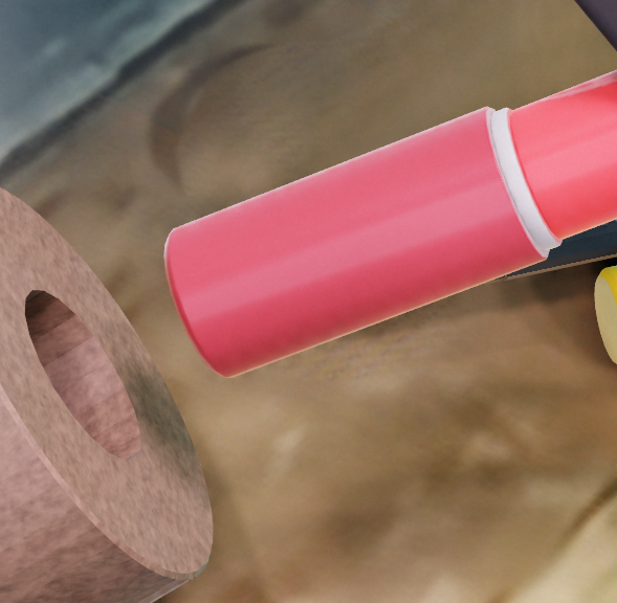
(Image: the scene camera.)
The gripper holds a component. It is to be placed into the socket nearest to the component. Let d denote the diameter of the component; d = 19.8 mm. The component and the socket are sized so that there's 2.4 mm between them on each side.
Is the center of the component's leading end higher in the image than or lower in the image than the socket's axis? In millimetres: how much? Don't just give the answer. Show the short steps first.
Leading end at x=195, y=306, socket at x=83, y=374
Gap along the axis ≈ 17.2 mm
Pushed straight in, it lands at x=83, y=374
Its miss has a component of 0.4 px down in the image
Scale that way ≈ 7.92 px/mm
Offset = 0.4 / 7.92 = 0.1 mm
=> Lower, 0.1 mm
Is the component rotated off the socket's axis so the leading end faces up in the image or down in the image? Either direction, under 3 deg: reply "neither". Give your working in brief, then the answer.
Leading end at x=195, y=306
50 mm back along its center line: x=568, y=163
If it were straight, that would be at x=534, y=97
The difference has a component of 73.7 px down in the image
At about 8.28 px/mm, that's 73.7 / 8.28 = 8.9 mm
Its back end leans asin(8.9 / 50) = 10° that way, so its leading end points up in the image
=> Up
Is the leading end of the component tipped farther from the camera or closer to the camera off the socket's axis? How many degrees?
Closer, 1 deg
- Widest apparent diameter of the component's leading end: 159 px
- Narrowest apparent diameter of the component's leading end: 42 px
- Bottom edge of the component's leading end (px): x=224, y=380
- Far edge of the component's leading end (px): x=213, y=295
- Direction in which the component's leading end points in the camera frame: [-0.90, 0.35, 0.26]
